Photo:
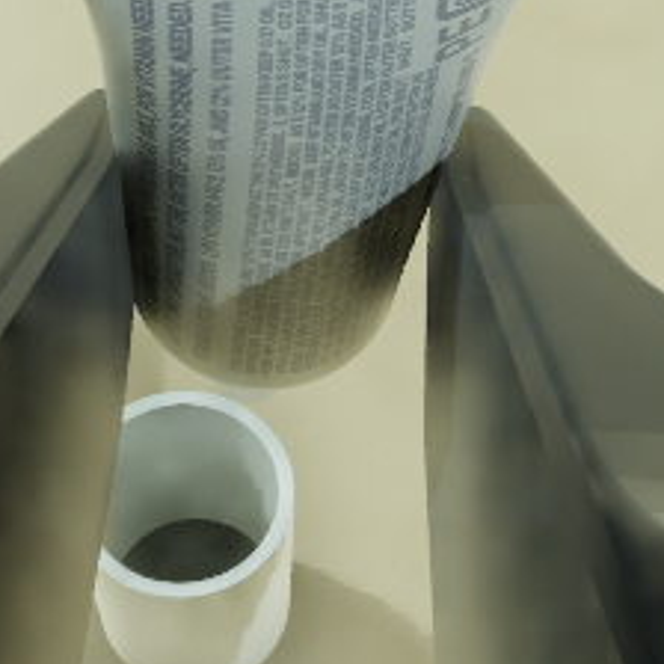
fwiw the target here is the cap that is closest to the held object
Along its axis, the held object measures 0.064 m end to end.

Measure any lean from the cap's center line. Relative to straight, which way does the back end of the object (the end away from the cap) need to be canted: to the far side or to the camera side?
Far side
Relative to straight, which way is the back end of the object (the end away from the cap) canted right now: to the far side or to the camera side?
Camera side
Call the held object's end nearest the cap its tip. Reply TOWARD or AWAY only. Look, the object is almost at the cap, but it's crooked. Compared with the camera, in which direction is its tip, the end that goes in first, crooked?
AWAY
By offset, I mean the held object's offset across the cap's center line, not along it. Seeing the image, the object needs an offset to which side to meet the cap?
The left
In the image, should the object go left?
Yes
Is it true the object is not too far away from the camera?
No
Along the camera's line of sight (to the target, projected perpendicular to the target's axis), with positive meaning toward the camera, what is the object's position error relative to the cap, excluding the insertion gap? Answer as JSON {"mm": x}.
{"mm": -2.3}
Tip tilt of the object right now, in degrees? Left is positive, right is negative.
+3.7°
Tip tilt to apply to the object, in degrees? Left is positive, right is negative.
-3.7°
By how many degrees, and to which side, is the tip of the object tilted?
3.7° to the left
